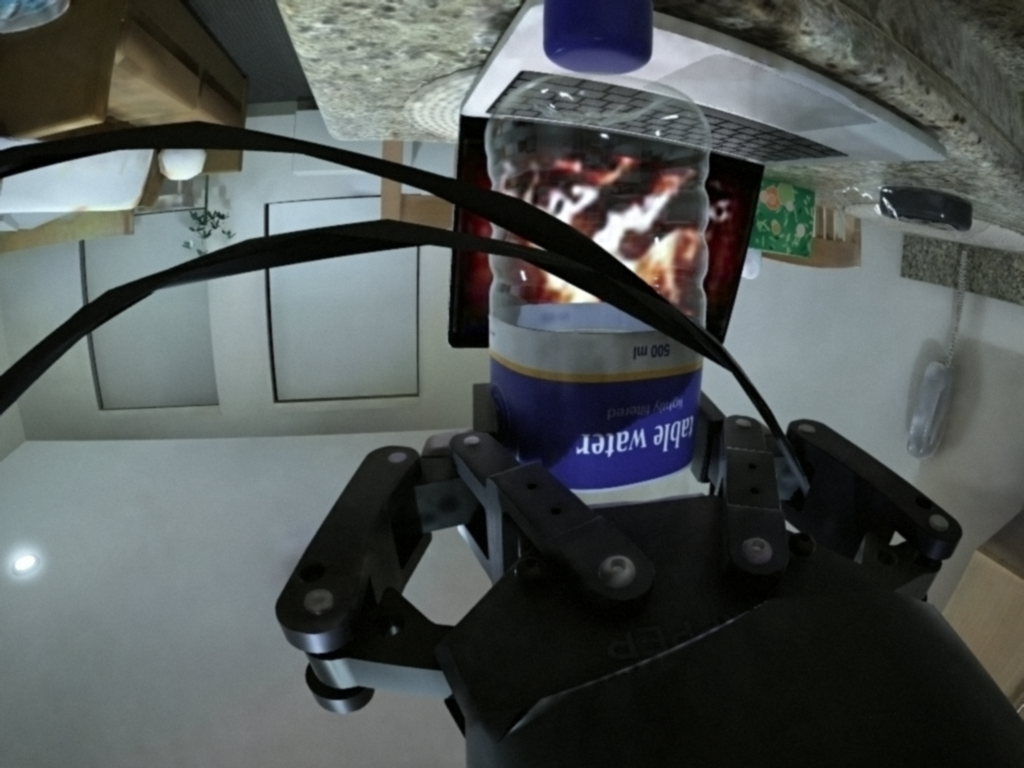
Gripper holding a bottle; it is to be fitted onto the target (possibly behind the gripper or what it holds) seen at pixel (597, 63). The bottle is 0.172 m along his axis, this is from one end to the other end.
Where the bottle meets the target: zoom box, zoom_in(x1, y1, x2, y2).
zoom_in(390, 0, 830, 440)
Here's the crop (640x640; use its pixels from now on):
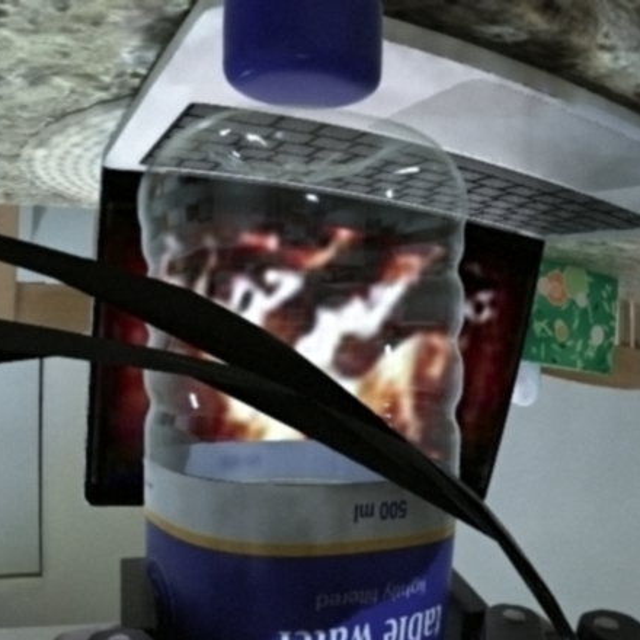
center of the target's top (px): (301, 91)
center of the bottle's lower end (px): (297, 141)
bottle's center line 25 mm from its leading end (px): (299, 257)
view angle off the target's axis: 70°
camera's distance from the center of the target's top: 14.9 cm
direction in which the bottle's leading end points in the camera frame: [-0.01, -0.96, -0.28]
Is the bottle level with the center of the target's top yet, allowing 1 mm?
no
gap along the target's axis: 8.1 mm
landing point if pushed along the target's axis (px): (298, 105)
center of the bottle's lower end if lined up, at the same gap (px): (300, 129)
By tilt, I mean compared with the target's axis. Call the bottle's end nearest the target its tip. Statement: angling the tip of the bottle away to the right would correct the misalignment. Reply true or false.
true
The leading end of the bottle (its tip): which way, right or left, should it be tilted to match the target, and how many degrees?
Right, 3°
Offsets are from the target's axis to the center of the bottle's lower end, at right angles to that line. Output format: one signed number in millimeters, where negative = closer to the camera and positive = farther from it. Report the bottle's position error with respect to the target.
8.6
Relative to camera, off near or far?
Far
